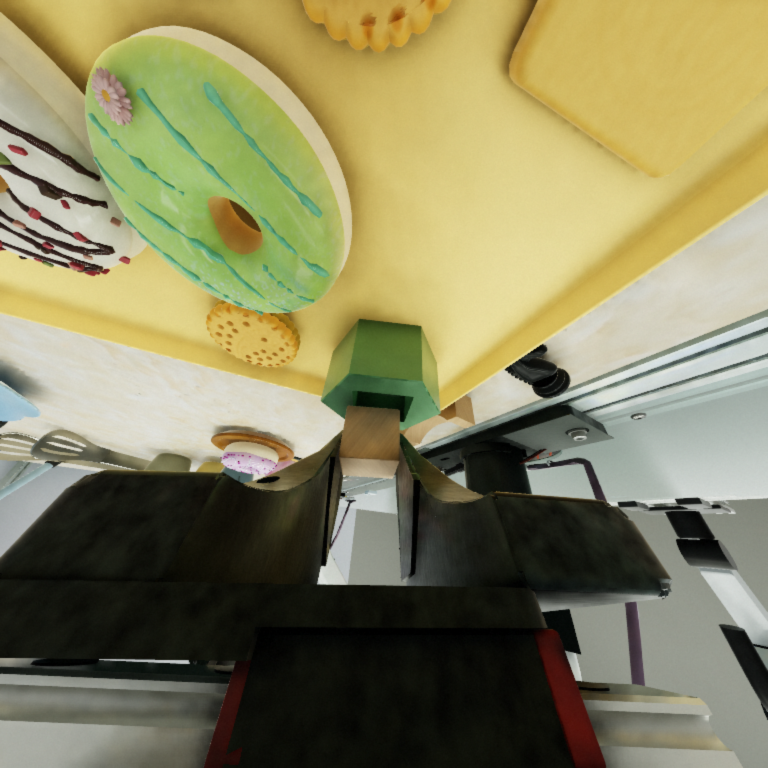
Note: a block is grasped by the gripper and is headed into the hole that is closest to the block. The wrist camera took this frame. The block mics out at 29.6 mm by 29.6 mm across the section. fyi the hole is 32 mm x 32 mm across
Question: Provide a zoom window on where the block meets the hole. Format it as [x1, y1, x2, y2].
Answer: [310, 360, 440, 490]
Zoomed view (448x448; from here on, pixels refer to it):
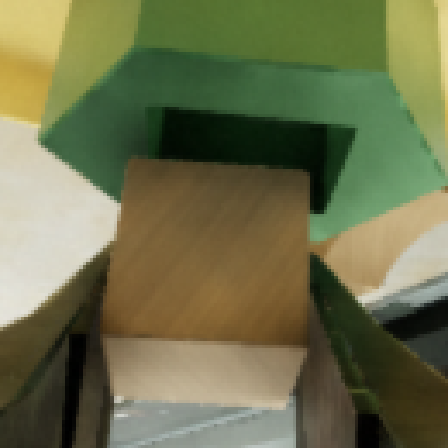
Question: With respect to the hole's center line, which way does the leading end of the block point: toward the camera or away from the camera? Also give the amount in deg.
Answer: Away, 5°
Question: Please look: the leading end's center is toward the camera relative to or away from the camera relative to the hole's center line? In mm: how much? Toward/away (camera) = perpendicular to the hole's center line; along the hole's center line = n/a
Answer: Away, 11.2 mm
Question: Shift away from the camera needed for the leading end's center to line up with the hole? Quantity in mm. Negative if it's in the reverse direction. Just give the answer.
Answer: -11.2
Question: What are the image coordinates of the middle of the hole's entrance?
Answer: [244, 165]
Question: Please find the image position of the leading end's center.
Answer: [215, 206]
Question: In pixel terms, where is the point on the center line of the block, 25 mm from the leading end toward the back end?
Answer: [203, 346]
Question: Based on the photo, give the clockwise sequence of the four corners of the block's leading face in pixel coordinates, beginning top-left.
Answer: [127, 154], [310, 168], [289, 250], [134, 239]
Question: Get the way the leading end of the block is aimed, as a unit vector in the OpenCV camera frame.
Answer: [0.04, -0.78, 0.62]
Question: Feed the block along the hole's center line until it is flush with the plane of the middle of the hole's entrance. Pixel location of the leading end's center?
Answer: [216, 192]
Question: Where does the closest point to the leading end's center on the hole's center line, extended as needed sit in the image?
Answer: [243, 180]
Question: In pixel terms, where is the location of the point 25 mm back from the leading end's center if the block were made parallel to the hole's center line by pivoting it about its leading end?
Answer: [200, 350]
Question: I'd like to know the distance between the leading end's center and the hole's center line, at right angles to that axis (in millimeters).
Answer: 12.0 mm
